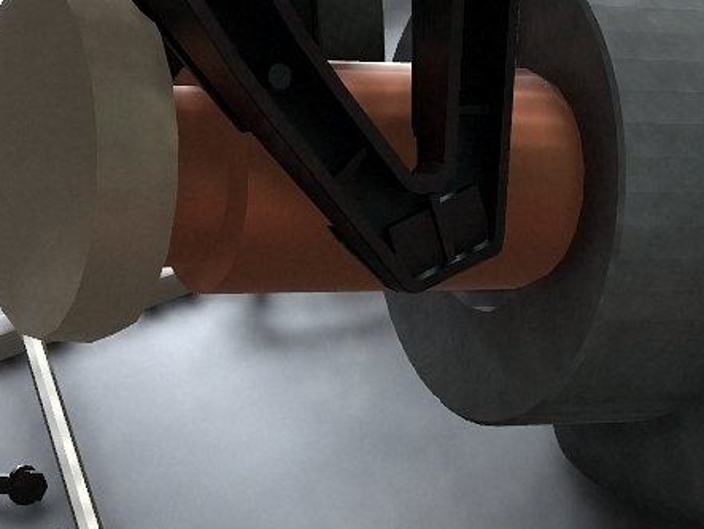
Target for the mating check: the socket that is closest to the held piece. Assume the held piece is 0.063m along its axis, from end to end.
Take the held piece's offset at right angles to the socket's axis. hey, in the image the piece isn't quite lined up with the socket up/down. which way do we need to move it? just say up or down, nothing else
down
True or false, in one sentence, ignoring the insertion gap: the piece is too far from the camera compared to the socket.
False, it is not too far from the camera.
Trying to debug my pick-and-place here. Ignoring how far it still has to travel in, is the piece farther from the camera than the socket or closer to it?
Closer
